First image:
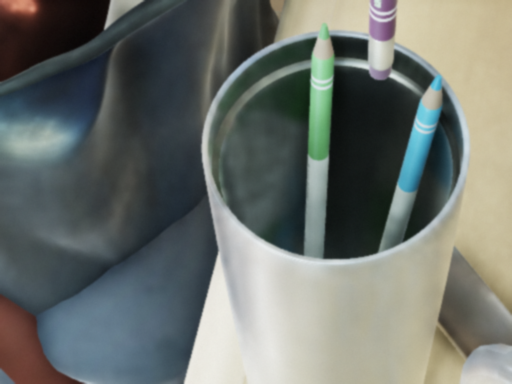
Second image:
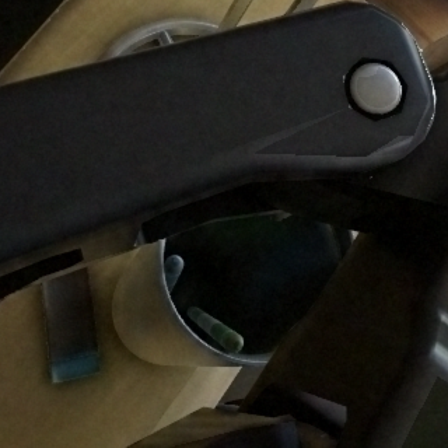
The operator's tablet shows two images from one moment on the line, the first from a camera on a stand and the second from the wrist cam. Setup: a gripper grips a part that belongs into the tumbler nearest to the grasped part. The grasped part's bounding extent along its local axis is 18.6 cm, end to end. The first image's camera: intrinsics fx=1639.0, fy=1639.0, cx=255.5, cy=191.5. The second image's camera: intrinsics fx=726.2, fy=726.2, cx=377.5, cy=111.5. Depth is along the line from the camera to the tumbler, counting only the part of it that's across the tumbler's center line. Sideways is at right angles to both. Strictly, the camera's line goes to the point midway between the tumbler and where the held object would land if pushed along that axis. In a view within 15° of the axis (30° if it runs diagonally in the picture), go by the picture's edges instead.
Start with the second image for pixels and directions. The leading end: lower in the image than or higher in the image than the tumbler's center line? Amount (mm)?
12 mm higher
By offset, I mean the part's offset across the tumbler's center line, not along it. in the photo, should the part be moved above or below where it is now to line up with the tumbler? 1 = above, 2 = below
2
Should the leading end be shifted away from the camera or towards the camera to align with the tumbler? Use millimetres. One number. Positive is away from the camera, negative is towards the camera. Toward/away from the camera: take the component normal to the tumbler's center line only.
4
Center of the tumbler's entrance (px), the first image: (335, 142)
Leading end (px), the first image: (380, 72)
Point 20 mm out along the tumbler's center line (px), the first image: (335, 108)
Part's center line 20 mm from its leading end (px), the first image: (382, 32)
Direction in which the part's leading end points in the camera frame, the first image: [0.04, 0.45, 0.89]
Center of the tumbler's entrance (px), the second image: (264, 256)
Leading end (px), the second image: (275, 212)
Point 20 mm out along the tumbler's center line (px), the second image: (280, 248)
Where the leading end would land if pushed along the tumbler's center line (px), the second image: (239, 236)
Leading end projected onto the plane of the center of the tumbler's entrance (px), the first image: (376, 151)
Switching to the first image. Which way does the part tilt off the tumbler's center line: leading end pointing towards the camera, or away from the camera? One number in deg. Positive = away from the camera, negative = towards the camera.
0
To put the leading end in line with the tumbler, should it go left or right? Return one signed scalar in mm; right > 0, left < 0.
-12
